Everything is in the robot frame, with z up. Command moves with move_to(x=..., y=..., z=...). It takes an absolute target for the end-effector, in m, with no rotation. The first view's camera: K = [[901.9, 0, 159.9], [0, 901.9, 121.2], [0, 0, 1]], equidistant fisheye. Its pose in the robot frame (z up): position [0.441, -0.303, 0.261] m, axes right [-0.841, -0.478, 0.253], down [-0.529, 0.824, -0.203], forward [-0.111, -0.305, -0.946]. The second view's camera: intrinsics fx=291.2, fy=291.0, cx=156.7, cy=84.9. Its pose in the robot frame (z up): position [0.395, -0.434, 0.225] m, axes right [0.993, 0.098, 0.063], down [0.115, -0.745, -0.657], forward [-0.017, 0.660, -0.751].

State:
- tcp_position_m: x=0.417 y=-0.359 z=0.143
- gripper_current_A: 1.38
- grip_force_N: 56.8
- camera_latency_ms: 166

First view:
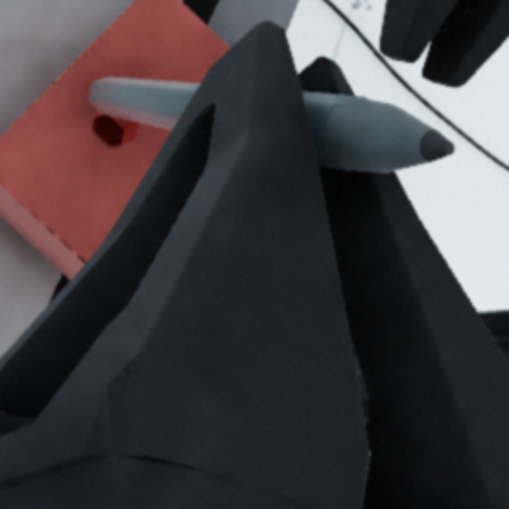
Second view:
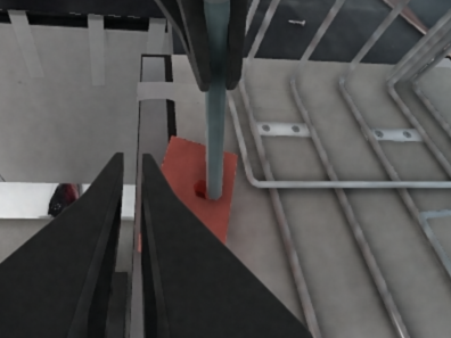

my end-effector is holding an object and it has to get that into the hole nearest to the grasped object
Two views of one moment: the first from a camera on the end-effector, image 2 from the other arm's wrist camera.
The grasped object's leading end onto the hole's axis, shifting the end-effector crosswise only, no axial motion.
move_to(x=0.411, y=-0.356, z=0.143)

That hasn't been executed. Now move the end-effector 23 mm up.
move_to(x=0.417, y=-0.359, z=0.166)
